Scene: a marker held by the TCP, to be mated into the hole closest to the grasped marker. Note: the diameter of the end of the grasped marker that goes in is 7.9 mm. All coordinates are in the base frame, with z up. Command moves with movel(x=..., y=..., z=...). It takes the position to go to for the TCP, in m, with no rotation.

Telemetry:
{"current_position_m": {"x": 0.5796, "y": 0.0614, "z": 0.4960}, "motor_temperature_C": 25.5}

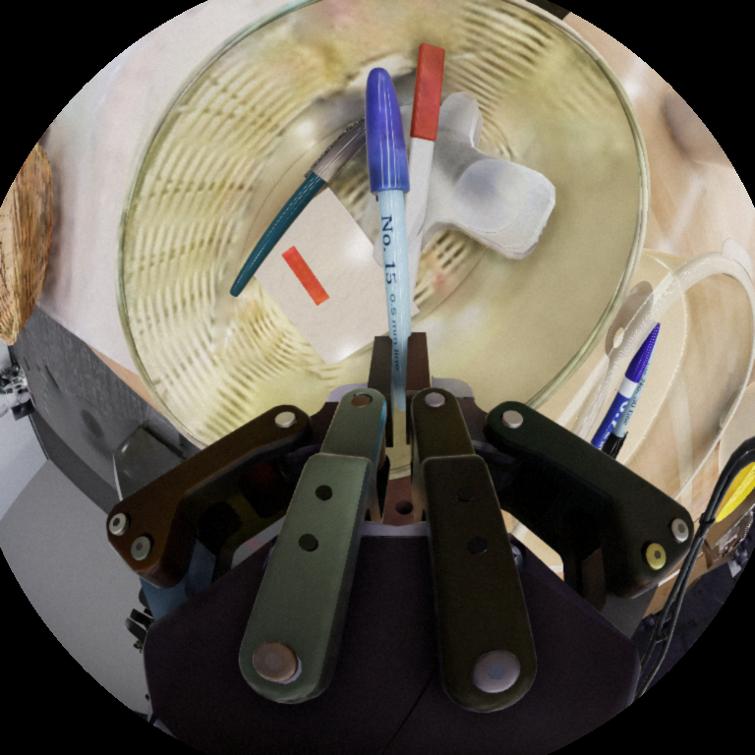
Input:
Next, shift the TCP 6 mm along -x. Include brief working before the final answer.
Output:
Now at {"x": 0.5796, "y": 0.0614, "z": 0.4960}
Move by {"x": -0.0060, "y": 0.0000, "z": 0.0000}
x: 0.5796 - 0.0060 = 0.5736
y: 0.0614 + 0.0000 = 0.0614
z: 0.4960 + 0.0000 = 0.4960
Answer: movel(x=0.5736, y=0.0614, z=0.4960)
